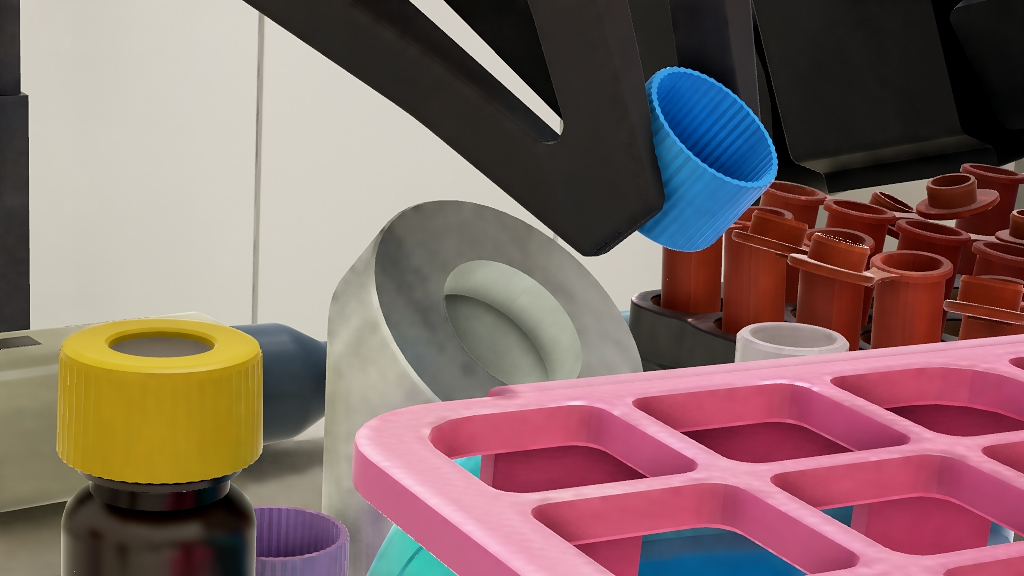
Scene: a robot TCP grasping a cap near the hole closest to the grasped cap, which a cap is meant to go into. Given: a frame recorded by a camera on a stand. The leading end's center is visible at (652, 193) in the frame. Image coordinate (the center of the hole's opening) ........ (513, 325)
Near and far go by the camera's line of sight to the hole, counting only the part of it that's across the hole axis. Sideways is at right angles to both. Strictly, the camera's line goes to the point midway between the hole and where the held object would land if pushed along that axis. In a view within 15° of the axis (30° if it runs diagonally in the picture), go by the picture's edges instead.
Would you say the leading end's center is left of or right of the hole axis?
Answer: Right

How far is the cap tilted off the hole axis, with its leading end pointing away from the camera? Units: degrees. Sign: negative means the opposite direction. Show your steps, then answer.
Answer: If it were straight, the cap would be seen about 58° from end-on
It's seen about 59° from end-on
Its rear end leans 59 - 58 = 1° away from the camera, so its leading end points toward the camera
Final answer: -1

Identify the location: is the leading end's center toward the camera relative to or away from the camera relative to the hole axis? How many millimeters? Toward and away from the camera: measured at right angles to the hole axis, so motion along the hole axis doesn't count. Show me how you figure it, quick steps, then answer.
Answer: Leading end at (652, 193), hole at (513, 325)
Gap along the axis ≈ 33.2 mm
Pushed straight in, it lands at (520, 335)
Its miss has a component of 2.1 px toward the camera
Scale that way ≈ 4.2 px/mm
Offset = 2.1 / 4.2 = 0.5 mm
Final answer: Toward, 0.5 mm
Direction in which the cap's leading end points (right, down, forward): [-0.54, 0.60, 0.59]
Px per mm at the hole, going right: 6.9
